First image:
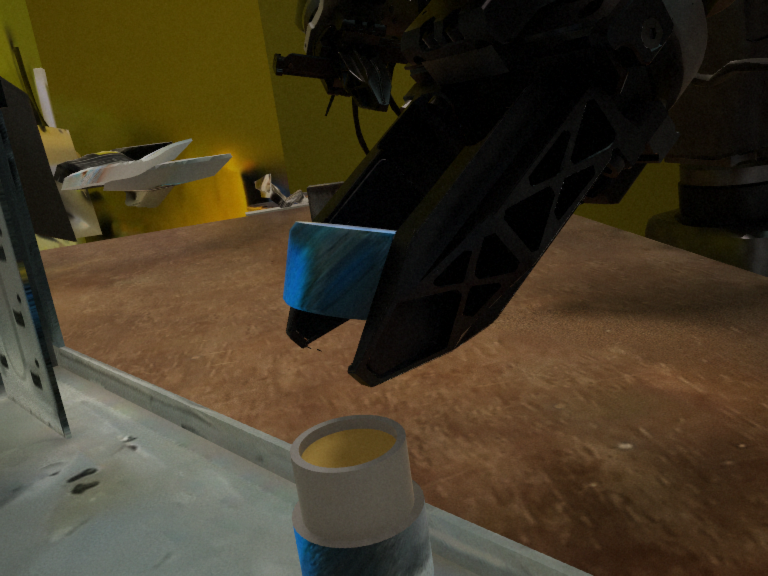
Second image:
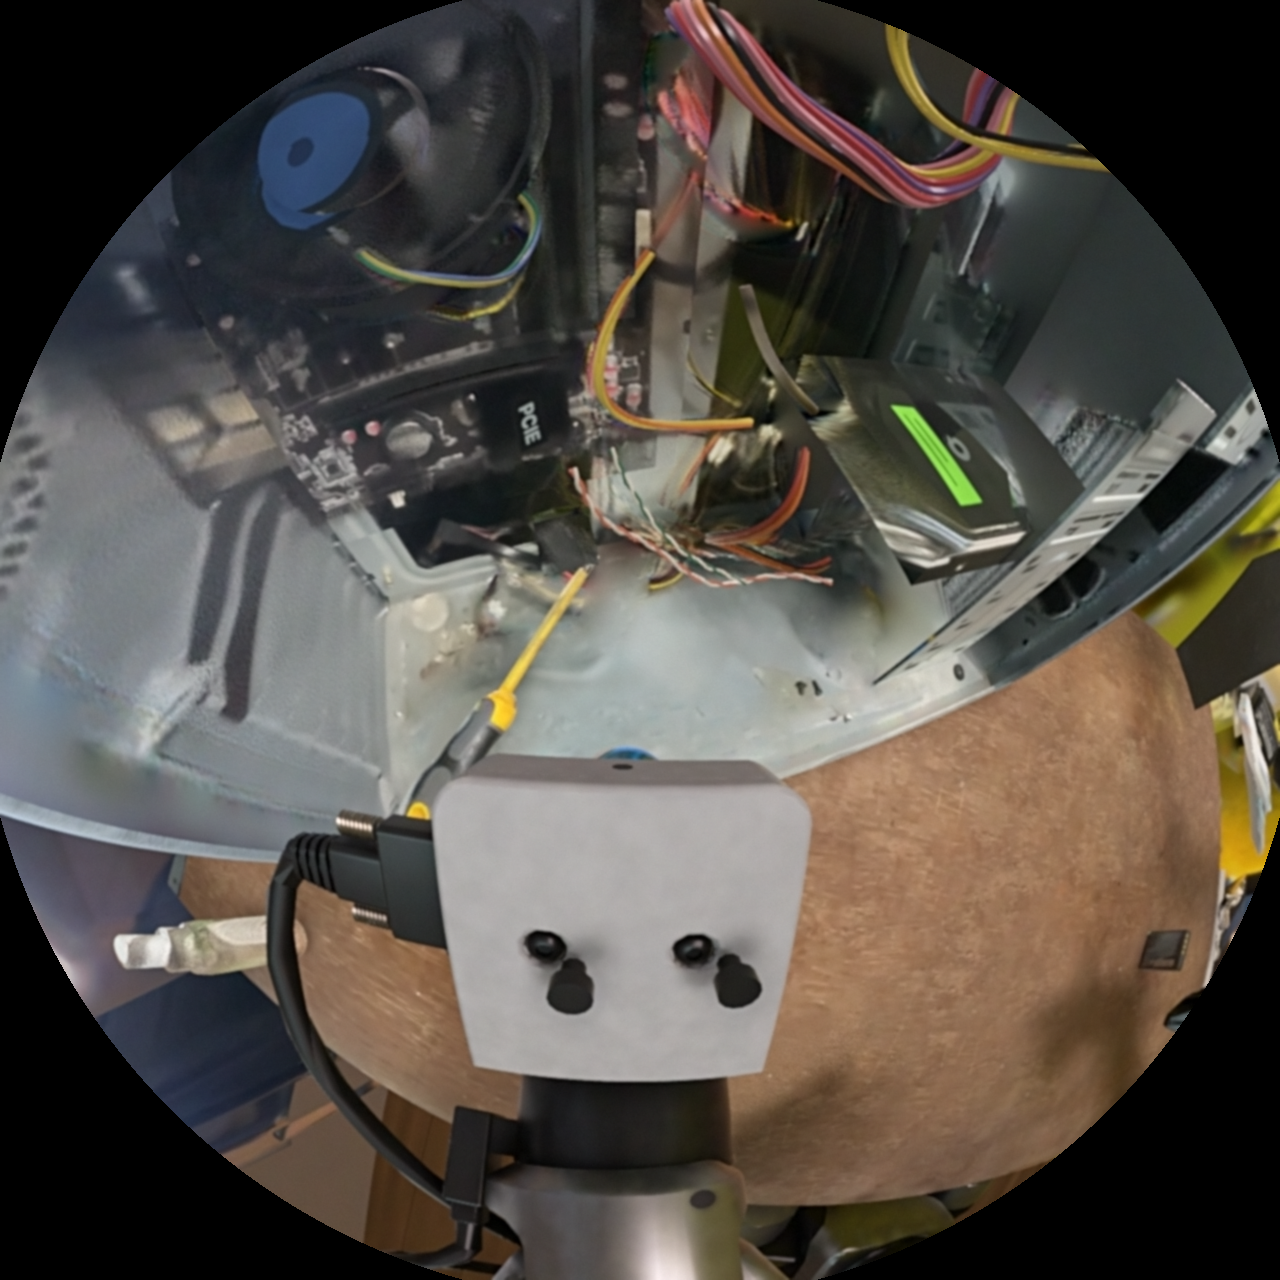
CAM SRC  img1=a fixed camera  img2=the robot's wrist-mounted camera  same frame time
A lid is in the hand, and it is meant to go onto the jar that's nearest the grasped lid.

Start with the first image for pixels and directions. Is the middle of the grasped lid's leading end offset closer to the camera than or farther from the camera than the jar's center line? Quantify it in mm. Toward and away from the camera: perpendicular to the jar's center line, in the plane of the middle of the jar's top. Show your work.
Leading end at [354, 308], jar at [347, 441]
Gap along the axis ≈ 28.9 mm
Pushed straight on, it lands at [371, 420]
Its miss has a component of 16.6 px farther from the camera
Scale that way ≈ 1.92 px/mm
Offset = 16.6 / 1.92 = 8.6 mm
Answer: farther, 8.6 mm

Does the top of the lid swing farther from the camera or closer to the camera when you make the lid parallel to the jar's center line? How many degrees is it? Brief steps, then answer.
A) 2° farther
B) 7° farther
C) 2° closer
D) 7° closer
Leading end at [354, 308]
10 mm back along its center line: [358, 265]
If it were straight, that would be at [348, 266]
The difference has a component of 1.3 px farther from the camera
At about 0.99 px/mm, that's 1.3 / 0.99 = 1.3 mm
Its top leans asin(1.3 / 10) = 7° that way, so its leading end points closer to the camera
Answer: D

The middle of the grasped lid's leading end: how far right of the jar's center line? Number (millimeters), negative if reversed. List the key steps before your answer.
Leading end at [354, 308], jar at [347, 441]
Gap along the axis ≈ 28.9 mm
Pushed straight on, it lands at [371, 420]
Its miss has a component of 26.1 px right
Scale that way ≈ 4.21 px/mm
Offset = 26.1 / 4.21 = 6.2 mm
Answer: +6.2

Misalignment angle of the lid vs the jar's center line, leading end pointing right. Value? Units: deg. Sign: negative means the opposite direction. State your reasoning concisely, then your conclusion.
Leading end at [354, 308]
10 mm back along its center line: [358, 265]
If it were straight, that would be at [348, 266]
The difference has a component of 10.7 px right
At about 4.34 px/mm, that's 10.7 / 4.34 = 2.5 mm
Its top leans asin(2.5 / 10) = 14° that way, so its leading end points left
Answer: -14
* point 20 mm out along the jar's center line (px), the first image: [335, 361]
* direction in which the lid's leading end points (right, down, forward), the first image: [-0.11, 0.99, 0.11]
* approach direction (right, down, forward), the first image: [0.13, 0.96, 0.26]
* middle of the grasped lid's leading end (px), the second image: [627, 790]
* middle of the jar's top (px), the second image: [615, 776]
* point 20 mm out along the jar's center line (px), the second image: [613, 770]
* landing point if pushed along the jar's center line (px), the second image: [627, 797]

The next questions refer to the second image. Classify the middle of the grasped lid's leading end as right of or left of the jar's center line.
right
